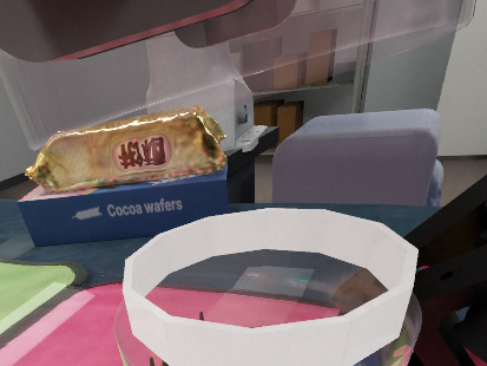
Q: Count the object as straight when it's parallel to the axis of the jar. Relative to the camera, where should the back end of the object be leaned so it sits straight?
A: Toward the camera

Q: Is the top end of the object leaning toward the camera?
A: No

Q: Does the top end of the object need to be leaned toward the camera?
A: Yes

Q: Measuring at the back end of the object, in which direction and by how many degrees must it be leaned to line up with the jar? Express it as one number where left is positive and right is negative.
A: -6.8°

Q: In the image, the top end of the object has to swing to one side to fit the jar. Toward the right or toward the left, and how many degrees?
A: Toward the right, 6.8°

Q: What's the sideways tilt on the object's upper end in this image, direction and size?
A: Left, 6.8°

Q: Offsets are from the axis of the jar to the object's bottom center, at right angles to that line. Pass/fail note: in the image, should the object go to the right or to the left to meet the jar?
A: To the right
